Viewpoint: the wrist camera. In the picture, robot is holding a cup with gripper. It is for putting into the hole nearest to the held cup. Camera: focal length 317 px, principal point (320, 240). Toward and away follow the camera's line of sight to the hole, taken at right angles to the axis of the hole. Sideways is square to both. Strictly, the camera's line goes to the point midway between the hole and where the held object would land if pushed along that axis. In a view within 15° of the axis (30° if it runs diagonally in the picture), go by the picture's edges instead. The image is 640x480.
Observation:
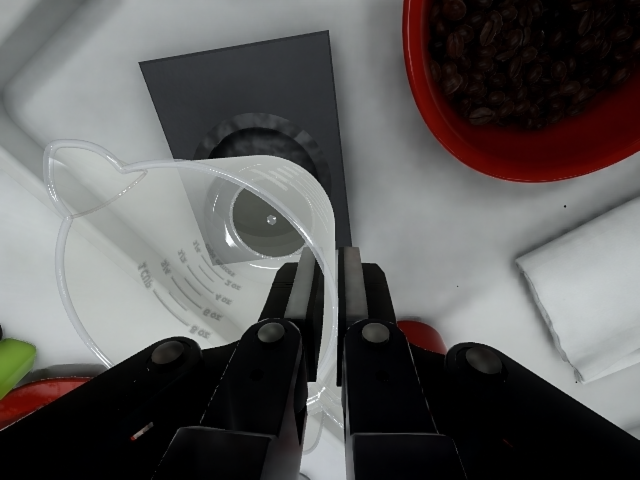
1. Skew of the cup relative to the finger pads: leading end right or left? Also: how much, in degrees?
Right, 4°
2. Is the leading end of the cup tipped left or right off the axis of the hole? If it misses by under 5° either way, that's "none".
Right
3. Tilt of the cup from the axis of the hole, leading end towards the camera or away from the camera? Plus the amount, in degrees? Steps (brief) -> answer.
Leading end at (272, 219)
50 mm back along its center line: (238, 258)
If it were straight, that would be at (256, 273)
The difference has a component of 7.6 px towards the camera
At about 2.13 px/mm, that's 7.6 / 2.13 = 3.6 mm
Its tail end leans asin(3.6 / 50) = 4° that way, so its leading end points away from the camera
Answer: Away, 4°
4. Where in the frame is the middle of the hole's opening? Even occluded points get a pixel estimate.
(262, 186)
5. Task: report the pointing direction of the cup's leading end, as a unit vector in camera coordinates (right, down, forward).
[0.12, -0.36, 0.93]
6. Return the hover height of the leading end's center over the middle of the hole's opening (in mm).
41.6 mm
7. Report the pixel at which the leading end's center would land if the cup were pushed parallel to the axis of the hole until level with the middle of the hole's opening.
(279, 192)
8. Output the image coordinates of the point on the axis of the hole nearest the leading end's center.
(250, 213)
